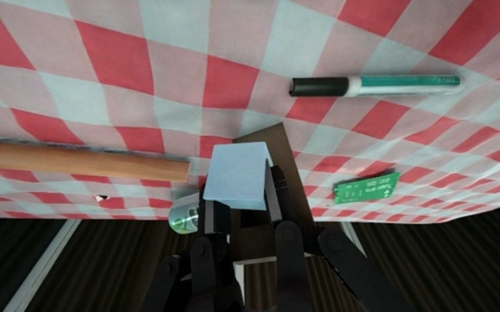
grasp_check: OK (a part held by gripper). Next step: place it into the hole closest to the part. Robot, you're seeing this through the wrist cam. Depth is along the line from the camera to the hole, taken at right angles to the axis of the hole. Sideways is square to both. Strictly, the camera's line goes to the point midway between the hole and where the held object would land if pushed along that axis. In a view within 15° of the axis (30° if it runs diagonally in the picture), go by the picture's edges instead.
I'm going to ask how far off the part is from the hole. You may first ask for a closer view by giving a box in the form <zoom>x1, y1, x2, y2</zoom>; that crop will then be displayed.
<zoom>180, 120, 310, 250</zoom>
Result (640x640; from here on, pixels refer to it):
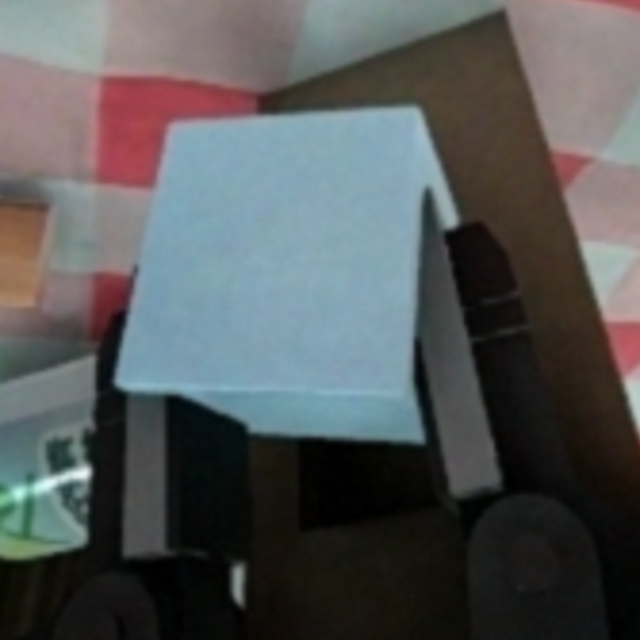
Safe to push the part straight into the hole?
No. Swing the part's tail end 14° further from the camera, pivoting on its leading end. Turn it 13° anticlockwise, as seen from its tail end. Move the part 1.9 mm to the right and 10.2 mm nearer to the camera. Then push it straight in.
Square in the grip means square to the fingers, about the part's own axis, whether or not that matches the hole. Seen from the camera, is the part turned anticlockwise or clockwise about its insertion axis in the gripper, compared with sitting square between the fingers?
Clockwise
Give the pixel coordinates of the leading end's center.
[347, 321]
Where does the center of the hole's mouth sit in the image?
[409, 379]
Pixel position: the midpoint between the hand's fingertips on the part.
[306, 294]
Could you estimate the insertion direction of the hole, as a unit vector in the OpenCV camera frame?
[0.38, 0.60, 0.71]
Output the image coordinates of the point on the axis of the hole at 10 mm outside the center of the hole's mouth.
[387, 352]
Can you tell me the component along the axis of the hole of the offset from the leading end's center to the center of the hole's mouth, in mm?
8.5
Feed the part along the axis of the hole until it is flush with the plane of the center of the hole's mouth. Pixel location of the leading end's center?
[366, 345]
